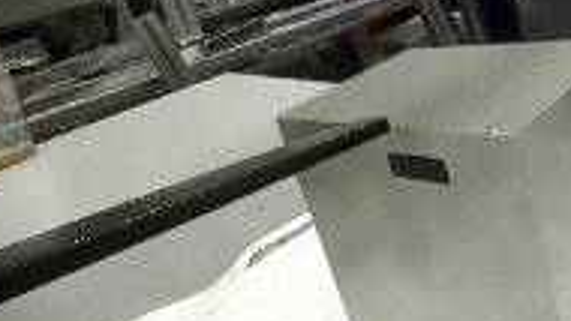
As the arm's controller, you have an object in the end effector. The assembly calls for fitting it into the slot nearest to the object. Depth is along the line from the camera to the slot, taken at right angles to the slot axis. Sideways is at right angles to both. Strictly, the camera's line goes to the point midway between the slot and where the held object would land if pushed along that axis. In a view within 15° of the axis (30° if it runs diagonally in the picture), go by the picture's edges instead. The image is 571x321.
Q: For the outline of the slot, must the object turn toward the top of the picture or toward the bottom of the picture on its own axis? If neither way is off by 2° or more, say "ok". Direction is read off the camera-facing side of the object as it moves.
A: Down

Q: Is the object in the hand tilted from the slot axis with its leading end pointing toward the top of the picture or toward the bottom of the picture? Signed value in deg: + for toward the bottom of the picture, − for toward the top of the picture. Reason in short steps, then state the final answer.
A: Leading end at (378,123)
30 mm back along its center line: (141,216)
If it were straight, that would be at (156,257)
The difference has a component of 40.8 px toward the top of the picture
At about 10.23 px/mm, that's 40.8 / 10.23 = 4.0 mm
Its back end leans asin(4.0 / 30) = 8° that way, so its leading end points toward the bottom of the picture
Final answer: 8

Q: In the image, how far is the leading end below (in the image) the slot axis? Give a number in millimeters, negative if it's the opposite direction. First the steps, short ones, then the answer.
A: Leading end at (378,123), slot at (417,167)
Gap along the axis ≈ 2.4 mm
Pushed straight in, it lands at (390,115)
Its miss has a component of 58.4 px toward the top of the picture
Scale that way ≈ 7.16 px/mm
Offset = 58.4 / 7.16 = 8.2 mm
Final answer: -8.2

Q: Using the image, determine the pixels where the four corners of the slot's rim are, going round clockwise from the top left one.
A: (385,151), (443,158), (451,185), (393,176)

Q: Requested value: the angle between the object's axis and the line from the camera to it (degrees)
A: 53
